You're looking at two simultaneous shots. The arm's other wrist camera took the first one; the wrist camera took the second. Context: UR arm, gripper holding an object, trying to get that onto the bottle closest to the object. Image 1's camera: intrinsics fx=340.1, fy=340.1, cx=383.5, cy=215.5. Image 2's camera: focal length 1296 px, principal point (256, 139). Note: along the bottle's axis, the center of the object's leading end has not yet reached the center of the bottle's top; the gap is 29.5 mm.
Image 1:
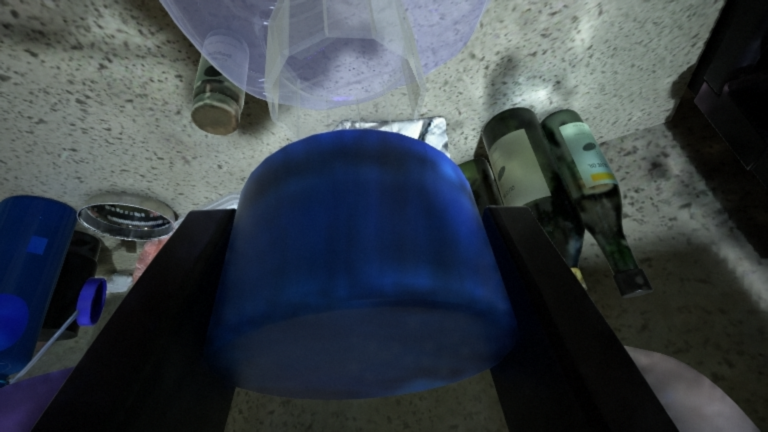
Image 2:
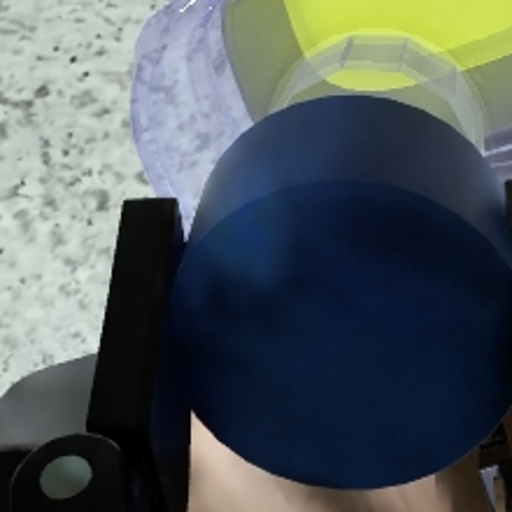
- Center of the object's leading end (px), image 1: (358, 217)
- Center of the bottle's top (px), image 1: (348, 105)
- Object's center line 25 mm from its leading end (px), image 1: (365, 356)
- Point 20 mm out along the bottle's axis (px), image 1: (355, 176)
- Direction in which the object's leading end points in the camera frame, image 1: [-0.08, -0.78, 0.62]
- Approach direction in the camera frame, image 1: [-0.12, -0.87, 0.47]
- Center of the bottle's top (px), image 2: (367, 172)
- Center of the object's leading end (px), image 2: (352, 236)
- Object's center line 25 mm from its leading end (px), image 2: (346, 341)
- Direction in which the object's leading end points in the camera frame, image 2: [0.09, -0.42, 0.90]
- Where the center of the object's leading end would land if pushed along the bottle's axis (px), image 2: (367, 174)
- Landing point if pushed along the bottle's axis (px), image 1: (348, 104)
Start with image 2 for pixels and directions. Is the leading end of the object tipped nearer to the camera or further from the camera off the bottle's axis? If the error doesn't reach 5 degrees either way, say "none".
Nearer
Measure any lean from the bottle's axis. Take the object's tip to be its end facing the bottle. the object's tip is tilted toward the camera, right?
yes
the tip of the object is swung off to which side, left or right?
left
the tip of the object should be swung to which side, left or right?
right
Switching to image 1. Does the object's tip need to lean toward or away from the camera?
It needs to lean toward the camera.
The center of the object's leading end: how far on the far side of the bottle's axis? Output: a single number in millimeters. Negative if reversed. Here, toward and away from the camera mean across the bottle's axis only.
-0.3
